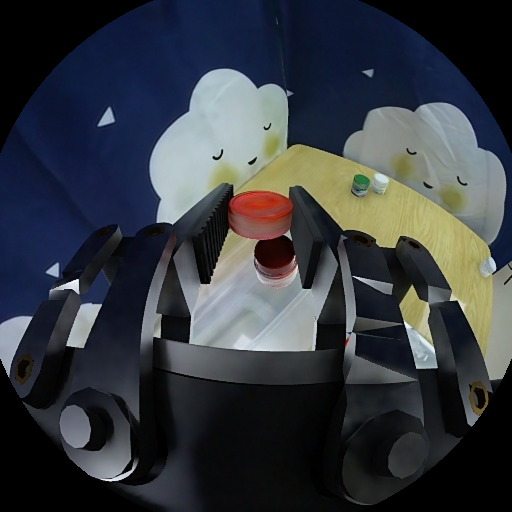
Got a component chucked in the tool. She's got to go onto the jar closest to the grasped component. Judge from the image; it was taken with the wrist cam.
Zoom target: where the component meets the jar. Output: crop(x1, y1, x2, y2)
crop(190, 190, 320, 320)
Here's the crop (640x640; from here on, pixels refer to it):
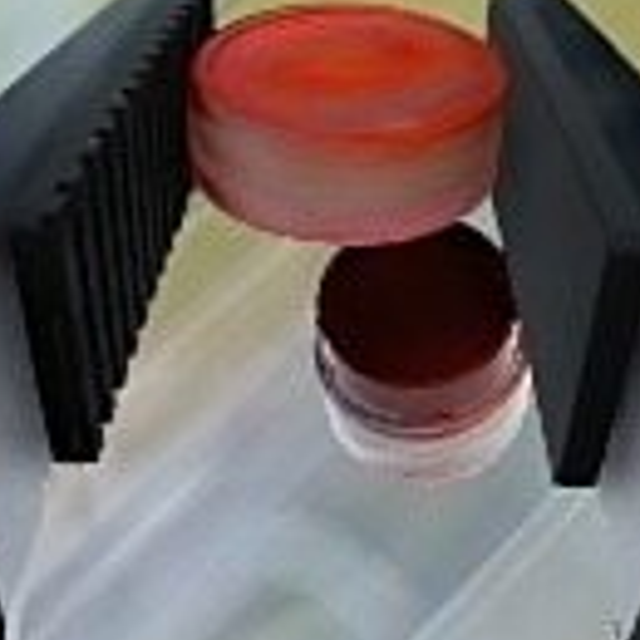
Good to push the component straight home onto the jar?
No. Tilt the component's top 10 degrees to the left and 17 degrees nearer to the camera, pivoting on its bottom. Move the component 6 mm to the right. Then push it straight on.
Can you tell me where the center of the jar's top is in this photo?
(417, 297)
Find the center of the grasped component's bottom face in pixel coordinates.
(344, 155)
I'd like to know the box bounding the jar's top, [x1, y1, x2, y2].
[316, 214, 519, 389]
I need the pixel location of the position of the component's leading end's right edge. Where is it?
(494, 155)
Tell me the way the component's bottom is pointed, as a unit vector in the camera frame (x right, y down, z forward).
[-0.01, 0.74, 0.67]
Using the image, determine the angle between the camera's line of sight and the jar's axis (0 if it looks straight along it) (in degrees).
32
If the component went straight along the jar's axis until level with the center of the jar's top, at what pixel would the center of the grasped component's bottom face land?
(372, 302)
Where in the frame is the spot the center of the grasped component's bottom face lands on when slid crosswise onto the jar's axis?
(400, 149)
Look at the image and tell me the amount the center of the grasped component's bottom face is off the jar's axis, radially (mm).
6
